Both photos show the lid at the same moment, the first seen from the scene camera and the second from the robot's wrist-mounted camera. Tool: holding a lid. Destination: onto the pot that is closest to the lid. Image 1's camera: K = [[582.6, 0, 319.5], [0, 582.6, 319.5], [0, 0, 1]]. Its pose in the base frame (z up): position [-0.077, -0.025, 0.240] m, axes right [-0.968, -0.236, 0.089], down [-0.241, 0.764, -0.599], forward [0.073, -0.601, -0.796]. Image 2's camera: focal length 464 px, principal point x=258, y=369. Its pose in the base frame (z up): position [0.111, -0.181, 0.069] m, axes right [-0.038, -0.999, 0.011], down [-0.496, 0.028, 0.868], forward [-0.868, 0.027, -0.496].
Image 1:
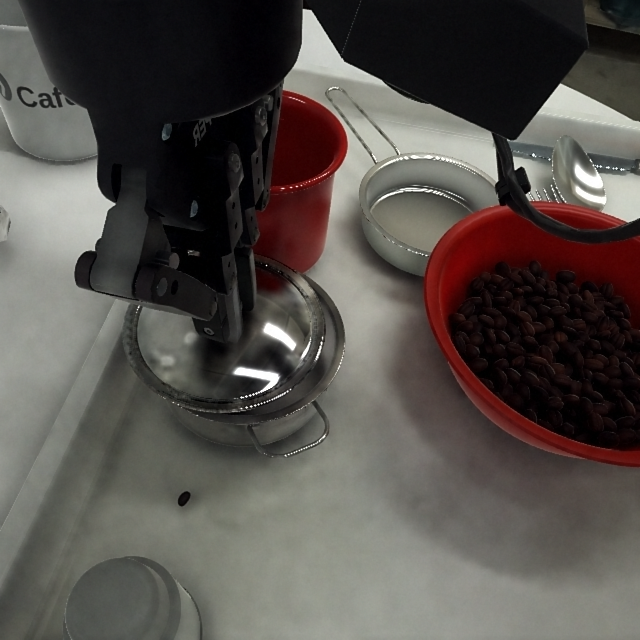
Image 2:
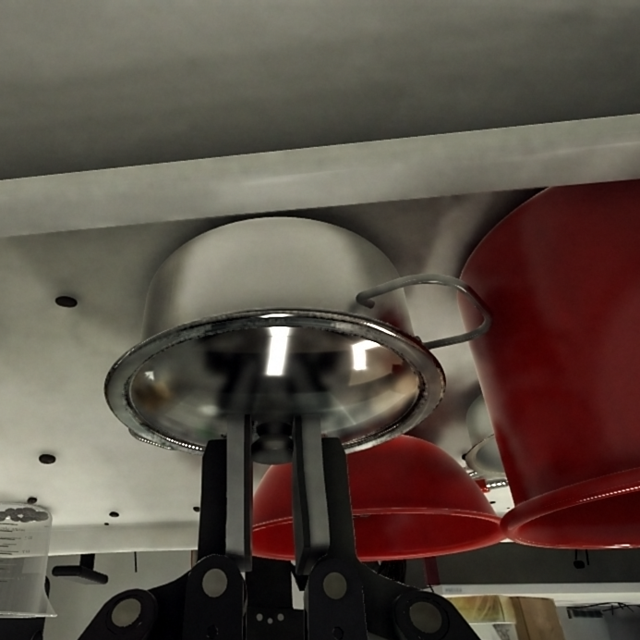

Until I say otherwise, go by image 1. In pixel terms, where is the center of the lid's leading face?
x=225, y=325
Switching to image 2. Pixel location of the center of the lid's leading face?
x=272, y=402
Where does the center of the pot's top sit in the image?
x=277, y=403
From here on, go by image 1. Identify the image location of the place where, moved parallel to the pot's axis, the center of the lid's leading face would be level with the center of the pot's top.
x=226, y=330
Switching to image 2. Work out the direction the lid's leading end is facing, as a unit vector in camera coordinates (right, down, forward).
[-0.01, -0.87, 0.49]
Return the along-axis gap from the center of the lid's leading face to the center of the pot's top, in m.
0.0042
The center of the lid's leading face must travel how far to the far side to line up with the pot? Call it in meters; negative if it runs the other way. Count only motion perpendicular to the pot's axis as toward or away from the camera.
0.0095
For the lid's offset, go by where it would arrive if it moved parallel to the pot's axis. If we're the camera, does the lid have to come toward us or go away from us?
away from us
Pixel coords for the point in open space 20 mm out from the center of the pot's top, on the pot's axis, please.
x=279, y=464
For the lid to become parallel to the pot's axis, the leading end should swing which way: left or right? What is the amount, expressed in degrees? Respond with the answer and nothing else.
0°
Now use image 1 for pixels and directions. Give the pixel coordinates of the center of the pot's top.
x=245, y=333
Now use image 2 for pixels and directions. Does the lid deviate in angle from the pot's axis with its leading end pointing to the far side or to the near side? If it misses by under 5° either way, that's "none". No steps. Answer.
none
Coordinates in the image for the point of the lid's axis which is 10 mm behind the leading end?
x=273, y=434
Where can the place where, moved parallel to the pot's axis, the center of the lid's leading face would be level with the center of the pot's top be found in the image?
x=272, y=389
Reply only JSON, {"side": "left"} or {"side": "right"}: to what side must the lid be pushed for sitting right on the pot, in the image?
{"side": "right"}
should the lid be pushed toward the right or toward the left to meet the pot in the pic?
toward the right
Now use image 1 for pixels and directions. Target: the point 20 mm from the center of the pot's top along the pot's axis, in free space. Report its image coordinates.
x=245, y=307
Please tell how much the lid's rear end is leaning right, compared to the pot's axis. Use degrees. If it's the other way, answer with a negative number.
0
